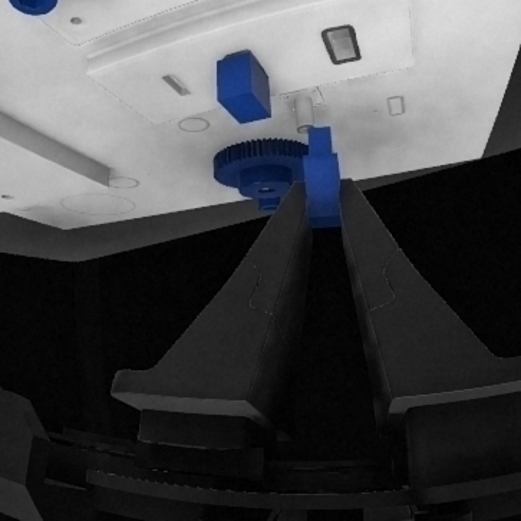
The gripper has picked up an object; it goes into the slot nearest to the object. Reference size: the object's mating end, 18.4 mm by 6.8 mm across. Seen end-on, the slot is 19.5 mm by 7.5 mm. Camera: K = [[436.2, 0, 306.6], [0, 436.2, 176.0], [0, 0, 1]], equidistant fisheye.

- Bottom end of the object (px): [321, 142]
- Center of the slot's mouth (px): [342, 45]
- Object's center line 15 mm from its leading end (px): [324, 186]
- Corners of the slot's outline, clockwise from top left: [326, 32], [348, 27], [356, 58], [337, 62]
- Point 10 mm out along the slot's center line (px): [346, 69]
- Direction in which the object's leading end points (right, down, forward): [-0.03, -0.90, 0.43]
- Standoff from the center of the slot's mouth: 36 mm
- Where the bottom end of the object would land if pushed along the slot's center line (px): [309, 49]
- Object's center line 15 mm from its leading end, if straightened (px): [327, 187]

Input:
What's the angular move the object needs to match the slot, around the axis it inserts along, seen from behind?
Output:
8 degrees counterclockwise

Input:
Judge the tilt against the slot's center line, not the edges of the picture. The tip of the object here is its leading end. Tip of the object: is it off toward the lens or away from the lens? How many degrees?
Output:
Away from the lens, 7°

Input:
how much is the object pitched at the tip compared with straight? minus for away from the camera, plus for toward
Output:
-7°
